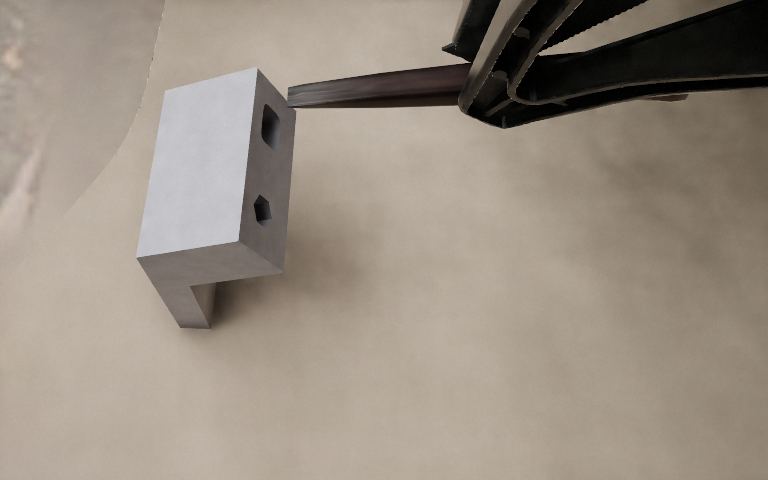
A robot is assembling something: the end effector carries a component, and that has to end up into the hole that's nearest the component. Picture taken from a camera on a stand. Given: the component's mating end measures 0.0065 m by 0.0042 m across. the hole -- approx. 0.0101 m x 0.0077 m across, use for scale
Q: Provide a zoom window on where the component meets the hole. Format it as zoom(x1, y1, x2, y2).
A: zoom(210, 0, 410, 200)
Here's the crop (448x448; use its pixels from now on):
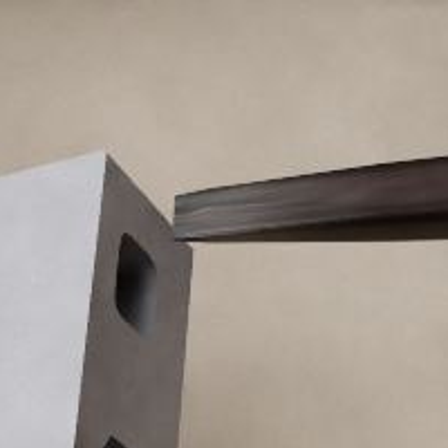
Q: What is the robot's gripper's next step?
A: Tilt the component's rear end 9 degrees toward the top of the picture and 11 degrees toward the viewer, pivoting on its leading end. Twist it 6 degrees clockwise, as seen from its rear end. Shift the component 6 mm toward the bottom of the picture and 4 mm toward the viewer. Then slide it straight in.
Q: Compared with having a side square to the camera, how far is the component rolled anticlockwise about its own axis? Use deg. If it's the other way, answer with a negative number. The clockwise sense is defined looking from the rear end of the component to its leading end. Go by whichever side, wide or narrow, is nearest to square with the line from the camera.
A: -31
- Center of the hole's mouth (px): x=136, y=286
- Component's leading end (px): x=174, y=218
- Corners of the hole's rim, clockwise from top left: x=121, y=225, x=159, y=265, x=151, y=346, x=113, y=308
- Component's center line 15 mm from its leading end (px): x=314, y=207
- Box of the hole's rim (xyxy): [113, 225, 159, 346]
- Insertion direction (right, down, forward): [-0.93, 0.14, 0.35]
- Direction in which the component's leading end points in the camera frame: [-0.99, 0.04, 0.14]
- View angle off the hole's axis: 62 degrees
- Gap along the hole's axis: 4 mm
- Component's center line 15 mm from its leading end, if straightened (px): x=304, y=187
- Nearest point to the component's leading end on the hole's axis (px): x=172, y=278
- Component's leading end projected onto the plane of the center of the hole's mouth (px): x=138, y=226
